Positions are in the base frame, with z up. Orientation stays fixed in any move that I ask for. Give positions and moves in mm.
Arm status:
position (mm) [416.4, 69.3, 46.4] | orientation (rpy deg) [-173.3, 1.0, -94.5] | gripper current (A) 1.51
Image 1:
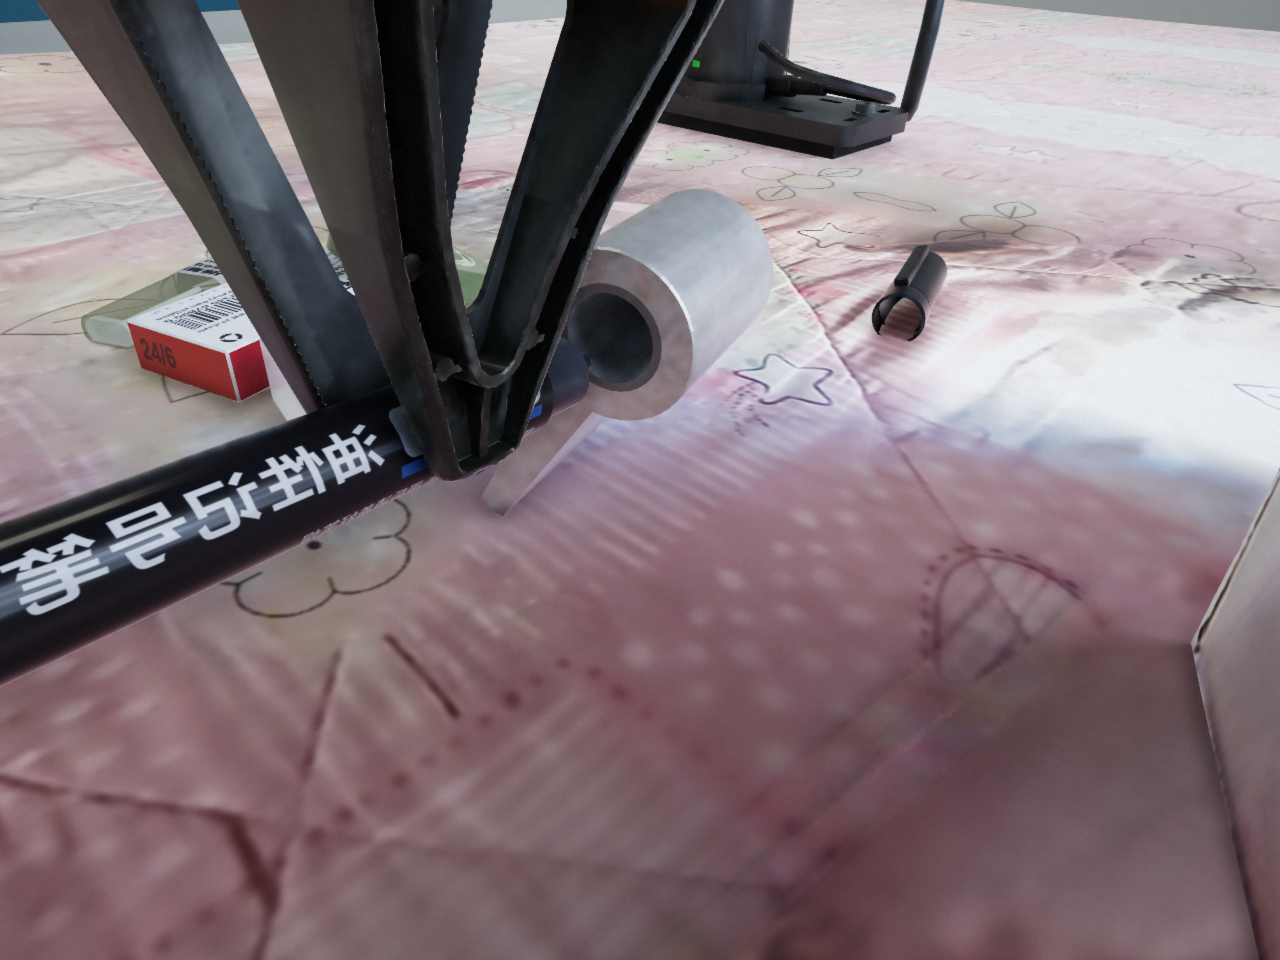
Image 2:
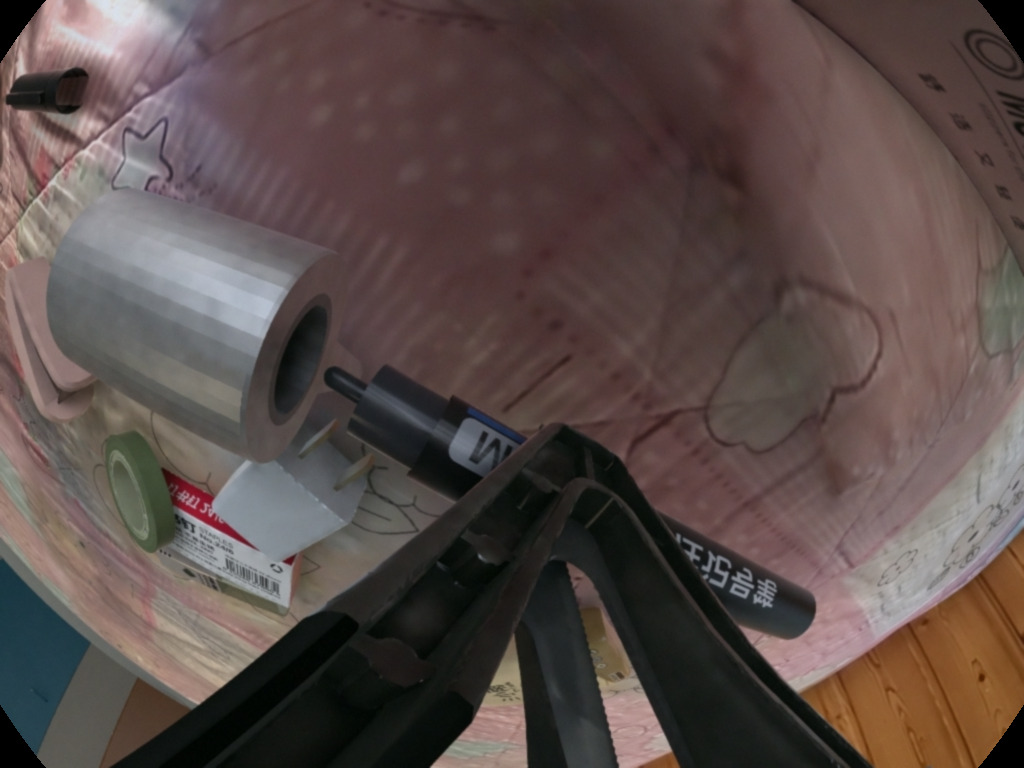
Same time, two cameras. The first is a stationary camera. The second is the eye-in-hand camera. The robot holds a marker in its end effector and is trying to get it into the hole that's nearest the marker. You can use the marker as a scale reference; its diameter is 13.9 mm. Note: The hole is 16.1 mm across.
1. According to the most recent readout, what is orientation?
[-173.3, 1.0, -94.5]
